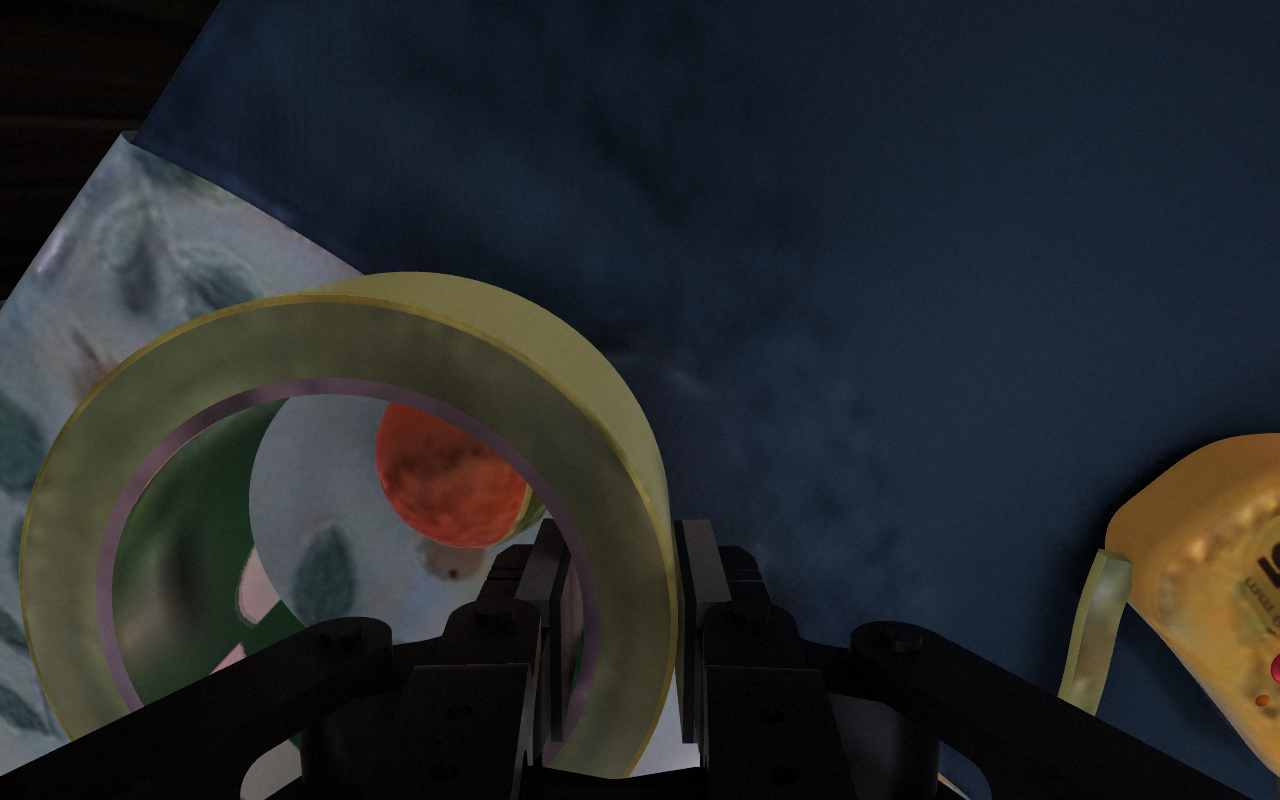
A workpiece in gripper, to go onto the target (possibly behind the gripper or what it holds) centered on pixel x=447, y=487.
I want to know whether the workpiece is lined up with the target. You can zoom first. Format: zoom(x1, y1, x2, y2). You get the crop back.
zoom(230, 100, 910, 780)
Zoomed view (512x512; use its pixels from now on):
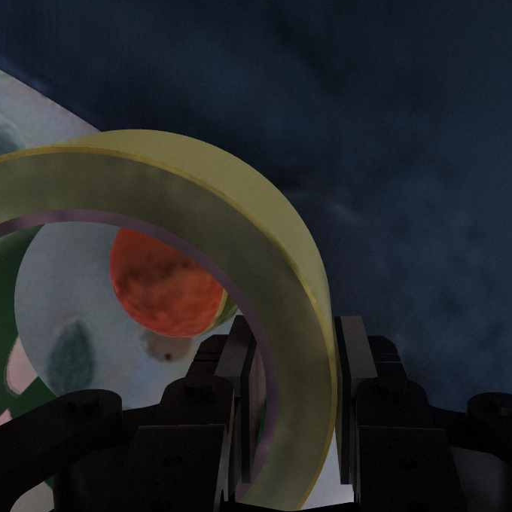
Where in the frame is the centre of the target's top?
(164, 291)
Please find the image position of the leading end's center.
(146, 315)
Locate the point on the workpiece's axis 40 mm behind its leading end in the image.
(100, 379)
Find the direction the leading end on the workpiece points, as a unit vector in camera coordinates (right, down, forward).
[0.01, -0.22, 0.98]
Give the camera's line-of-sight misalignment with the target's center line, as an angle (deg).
27.1 degrees
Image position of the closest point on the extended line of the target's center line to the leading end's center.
(146, 315)
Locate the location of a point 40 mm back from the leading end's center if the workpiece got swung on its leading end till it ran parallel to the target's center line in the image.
(91, 389)
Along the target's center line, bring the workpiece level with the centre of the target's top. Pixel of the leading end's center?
(163, 291)
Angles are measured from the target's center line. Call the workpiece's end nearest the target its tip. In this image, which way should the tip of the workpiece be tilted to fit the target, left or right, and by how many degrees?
Right, 3.1 degrees
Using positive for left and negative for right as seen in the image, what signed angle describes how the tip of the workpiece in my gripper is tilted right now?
3.1°
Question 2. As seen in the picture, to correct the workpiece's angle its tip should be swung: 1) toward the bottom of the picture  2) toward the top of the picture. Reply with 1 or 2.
2
